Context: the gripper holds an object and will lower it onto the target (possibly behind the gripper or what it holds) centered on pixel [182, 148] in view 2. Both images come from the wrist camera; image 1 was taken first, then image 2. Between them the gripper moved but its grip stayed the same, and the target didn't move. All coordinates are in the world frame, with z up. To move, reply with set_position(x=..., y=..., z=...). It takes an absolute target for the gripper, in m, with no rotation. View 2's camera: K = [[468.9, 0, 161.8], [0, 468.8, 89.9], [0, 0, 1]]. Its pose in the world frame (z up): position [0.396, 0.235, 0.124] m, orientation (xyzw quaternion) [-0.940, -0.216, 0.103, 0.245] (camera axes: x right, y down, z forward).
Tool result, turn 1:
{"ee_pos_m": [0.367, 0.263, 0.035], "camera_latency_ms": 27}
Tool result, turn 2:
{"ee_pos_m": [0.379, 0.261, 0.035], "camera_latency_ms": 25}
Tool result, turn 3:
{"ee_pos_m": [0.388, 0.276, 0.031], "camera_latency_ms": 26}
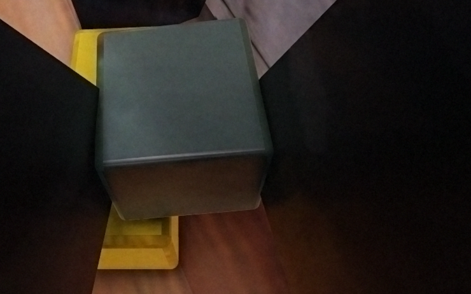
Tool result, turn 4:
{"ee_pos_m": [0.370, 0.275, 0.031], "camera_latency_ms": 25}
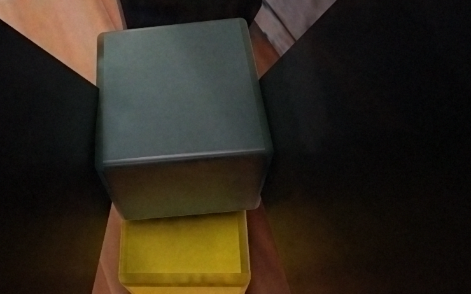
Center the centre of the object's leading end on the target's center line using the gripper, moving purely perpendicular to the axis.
set_position(x=0.369, y=0.277, z=0.031)
